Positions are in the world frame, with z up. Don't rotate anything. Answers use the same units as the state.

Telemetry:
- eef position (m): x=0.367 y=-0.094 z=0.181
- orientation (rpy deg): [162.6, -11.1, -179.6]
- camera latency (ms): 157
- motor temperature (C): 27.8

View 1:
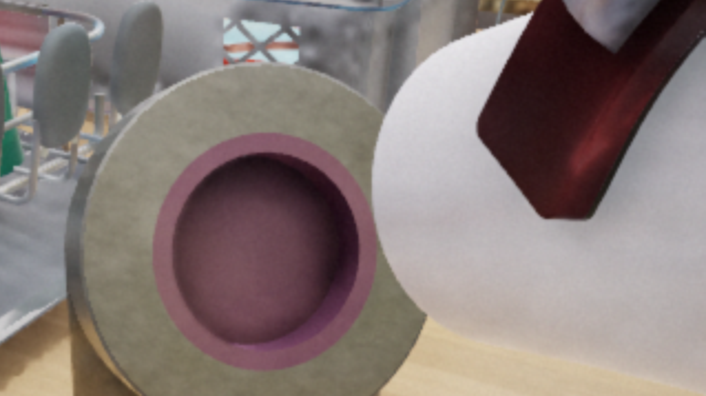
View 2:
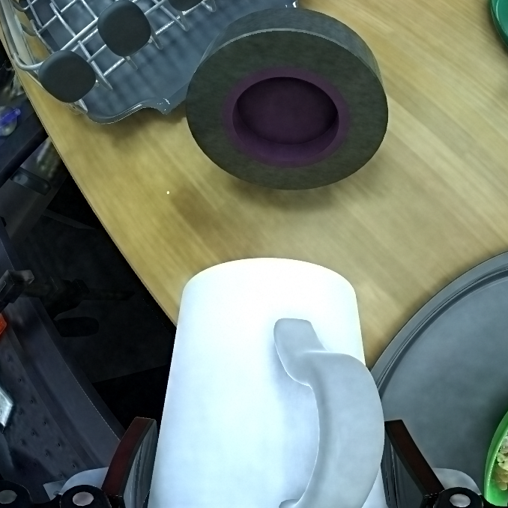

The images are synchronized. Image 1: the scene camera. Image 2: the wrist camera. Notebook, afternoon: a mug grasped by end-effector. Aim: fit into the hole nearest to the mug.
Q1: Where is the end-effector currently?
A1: x=0.367 y=-0.094 z=0.181
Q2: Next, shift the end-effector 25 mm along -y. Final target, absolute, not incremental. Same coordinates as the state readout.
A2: x=0.367 y=-0.119 z=0.181
